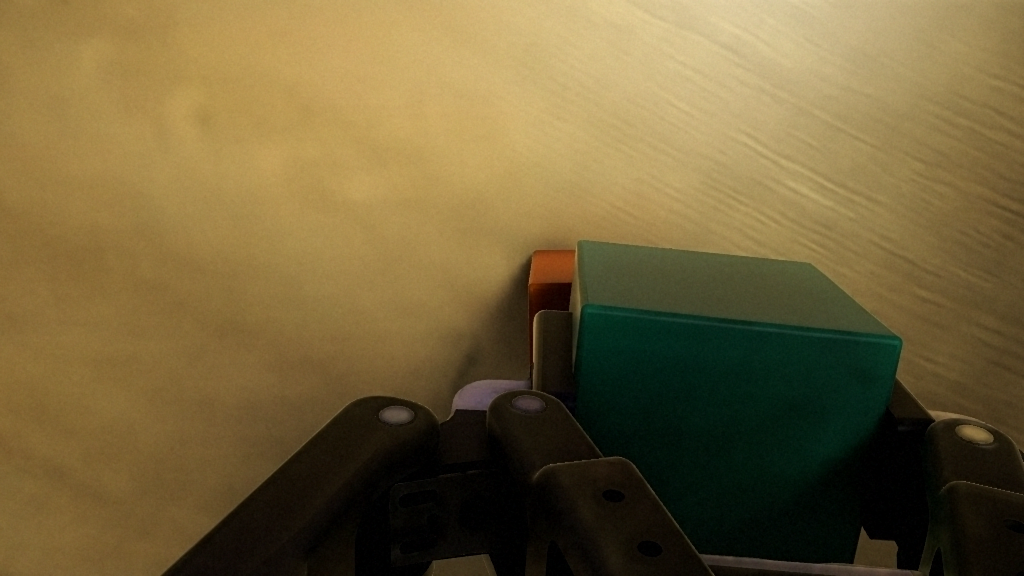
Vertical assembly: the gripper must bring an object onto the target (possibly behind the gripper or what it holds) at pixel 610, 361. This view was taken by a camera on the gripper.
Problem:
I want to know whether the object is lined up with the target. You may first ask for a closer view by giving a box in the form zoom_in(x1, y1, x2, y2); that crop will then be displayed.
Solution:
zoom_in(544, 96, 1024, 576)
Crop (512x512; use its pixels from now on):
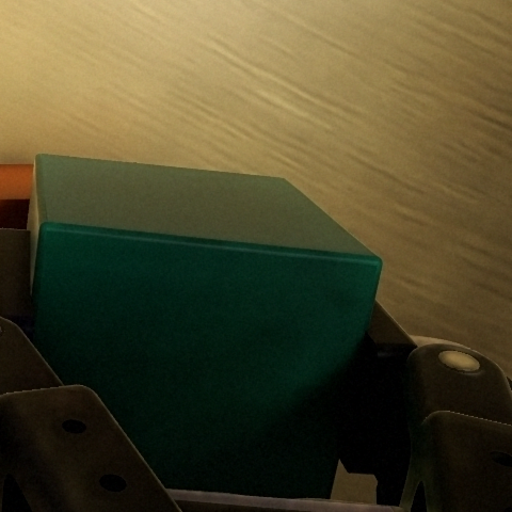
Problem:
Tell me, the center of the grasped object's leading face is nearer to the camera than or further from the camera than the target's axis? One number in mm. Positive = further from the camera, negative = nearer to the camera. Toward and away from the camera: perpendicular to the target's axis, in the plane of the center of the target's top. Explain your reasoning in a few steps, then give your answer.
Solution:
Leading end at (142, 283), target at (71, 283)
Gap along the axis ≈ 14.4 mm
Pushed straight on, it lands at (134, 262)
Its miss has a component of 4.7 px nearer to the camera
Scale that way ≈ 4.29 px/mm
Offset = 4.7 / 4.29 = 1.1 mm
=> -1.1
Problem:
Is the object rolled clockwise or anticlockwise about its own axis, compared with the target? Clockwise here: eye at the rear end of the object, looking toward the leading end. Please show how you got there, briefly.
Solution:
Across its leading end, its midline runs from (21, 271) to (265, 296)
Matched to the target, that would run from (20, 284) to (266, 283)
So it's rolled about 7° clockwise
=> Clockwise
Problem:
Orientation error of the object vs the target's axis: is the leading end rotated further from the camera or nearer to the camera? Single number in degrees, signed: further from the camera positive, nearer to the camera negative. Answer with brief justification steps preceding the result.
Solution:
Leading end at (142, 283)
50 mm back along its center line: (187, 396)
If it were straight, that would be at (184, 391)
The difference has a component of 5.0 px further from the camera
At about 6.07 px/mm, that's 5.0 / 6.07 = 0.8 mm
Its rear end leans asin(0.8 / 50) = 1° that way, so its leading end points nearer to the camera
=> -1
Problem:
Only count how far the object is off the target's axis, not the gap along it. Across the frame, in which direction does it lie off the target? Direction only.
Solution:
right
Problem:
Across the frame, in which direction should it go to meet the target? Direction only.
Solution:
left
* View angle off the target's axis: 19°
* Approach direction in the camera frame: [0.06, -0.24, 0.97]
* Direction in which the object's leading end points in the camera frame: [0.05, -0.26, 0.97]
